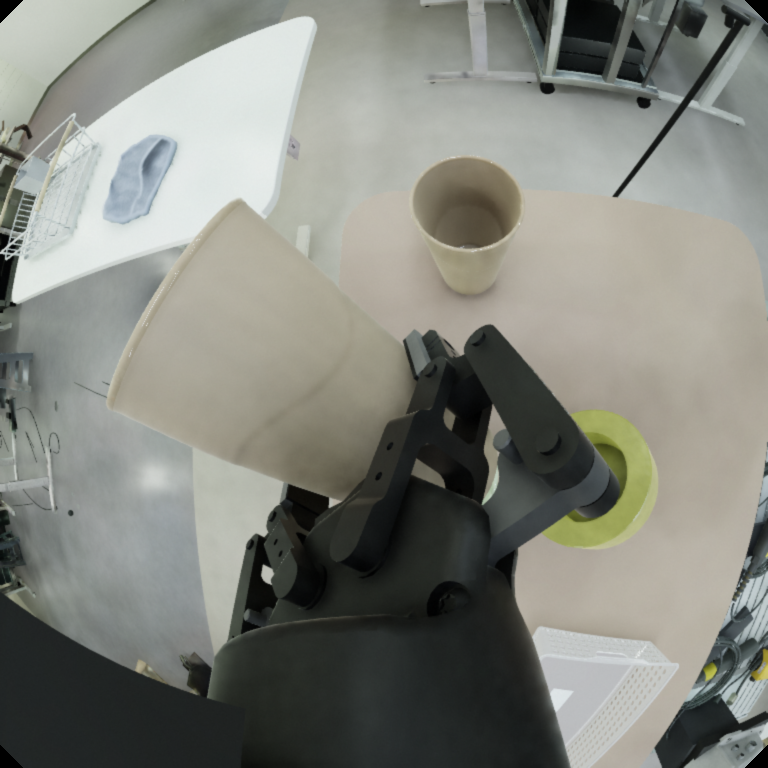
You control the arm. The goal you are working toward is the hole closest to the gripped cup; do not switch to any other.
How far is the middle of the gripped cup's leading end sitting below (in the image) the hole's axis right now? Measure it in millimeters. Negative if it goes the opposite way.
+36.5
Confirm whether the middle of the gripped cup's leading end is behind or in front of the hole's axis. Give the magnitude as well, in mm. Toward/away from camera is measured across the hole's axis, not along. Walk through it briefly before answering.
Leading end at (448, 470), hole at (583, 476)
Gap along the axis ≈ 137.6 mm
Pushed straight in, it lands at (545, 506)
Its miss has a component of 20.6 px away from the viewer
Scale that way ≈ 1.06 px/mm
Offset = 20.6 / 1.06 = 19.4 mm
=> 19.4 mm behind
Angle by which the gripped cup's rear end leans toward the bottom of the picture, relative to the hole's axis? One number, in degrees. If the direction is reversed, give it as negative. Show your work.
Leading end at (448, 470)
50 mm back along its center line: (383, 433)
If it were straight, that would be at (381, 443)
The difference has a component of 9.6 px toward the top of the picture
At about 2.14 px/mm, that's 9.6 / 2.14 = 4.5 mm
Its rear end leans asin(4.5 / 50) = 5° that way, so its leading end points toward the bottom of the picture
=> -5
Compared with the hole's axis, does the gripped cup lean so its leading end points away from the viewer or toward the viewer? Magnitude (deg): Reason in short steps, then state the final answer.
If it were straight, the gripped cup would be seen about 41° from end-on
It's seen about 43° from end-on
Its rear end leans 43 - 41 = 2° away from the viewer, so its leading end points toward the viewer
=> 2 degrees toward
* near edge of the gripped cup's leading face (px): (488, 495)
